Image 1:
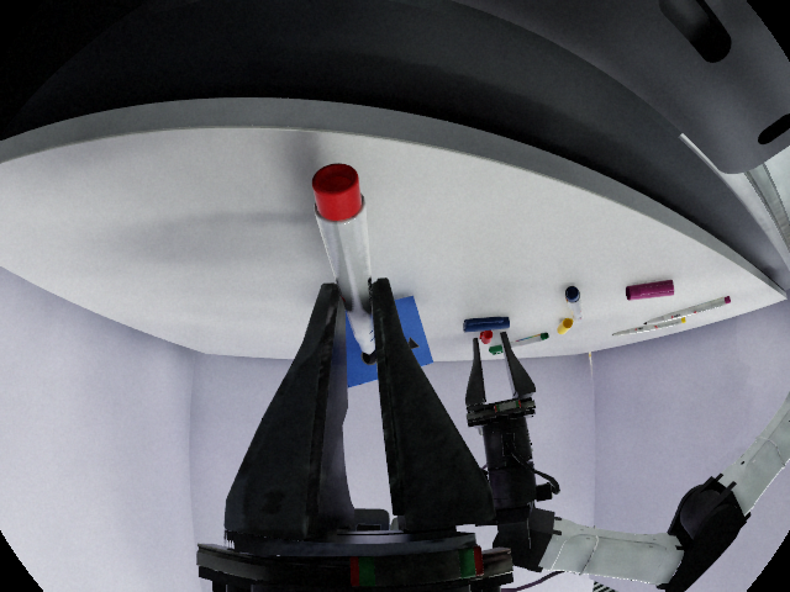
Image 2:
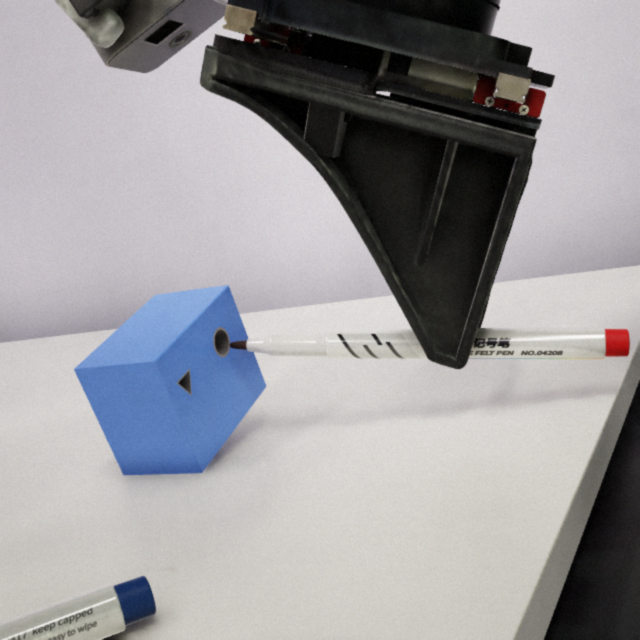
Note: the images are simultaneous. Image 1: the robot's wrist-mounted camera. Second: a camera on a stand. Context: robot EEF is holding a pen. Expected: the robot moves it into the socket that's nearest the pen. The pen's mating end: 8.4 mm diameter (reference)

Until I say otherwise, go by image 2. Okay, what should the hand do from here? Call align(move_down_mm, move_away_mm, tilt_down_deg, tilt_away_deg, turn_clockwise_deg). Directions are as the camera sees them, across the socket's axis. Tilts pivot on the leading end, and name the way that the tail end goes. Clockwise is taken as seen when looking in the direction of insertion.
align(-1.3, -1.1, -5, -15, 0)
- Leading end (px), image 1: [369, 353]
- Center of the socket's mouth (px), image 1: [370, 356]
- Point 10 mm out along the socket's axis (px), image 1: [373, 354]
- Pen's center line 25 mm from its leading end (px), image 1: [366, 341]
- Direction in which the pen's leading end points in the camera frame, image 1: [-0.02, 0.41, 0.91]
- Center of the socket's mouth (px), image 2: [221, 342]
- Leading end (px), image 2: [229, 345]
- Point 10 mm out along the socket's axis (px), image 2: [245, 339]
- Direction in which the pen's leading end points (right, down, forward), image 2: [-0.98, 0.01, 0.21]
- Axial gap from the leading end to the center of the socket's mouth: 2.6 mm
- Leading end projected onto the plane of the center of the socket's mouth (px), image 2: [223, 345]
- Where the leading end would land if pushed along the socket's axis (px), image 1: [368, 353]
